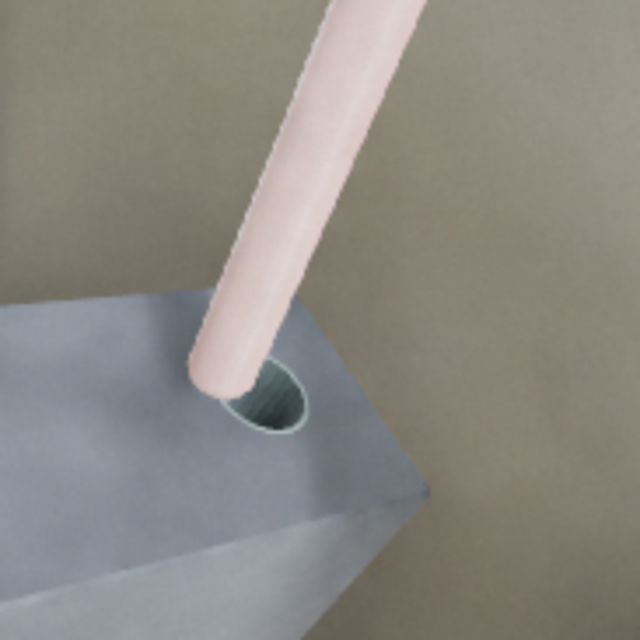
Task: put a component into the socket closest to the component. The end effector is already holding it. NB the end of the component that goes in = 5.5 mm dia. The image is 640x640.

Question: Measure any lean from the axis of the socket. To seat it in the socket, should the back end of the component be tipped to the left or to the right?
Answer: right

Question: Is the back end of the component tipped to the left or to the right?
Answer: left

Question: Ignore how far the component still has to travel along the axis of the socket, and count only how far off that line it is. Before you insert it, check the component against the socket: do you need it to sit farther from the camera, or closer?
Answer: Farther

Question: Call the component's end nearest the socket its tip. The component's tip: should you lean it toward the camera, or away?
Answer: away

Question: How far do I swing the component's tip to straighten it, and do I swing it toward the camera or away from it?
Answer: 3°, away from the camera

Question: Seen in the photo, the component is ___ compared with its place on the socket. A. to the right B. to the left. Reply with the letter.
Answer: B

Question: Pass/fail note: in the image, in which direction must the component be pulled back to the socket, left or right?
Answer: Right
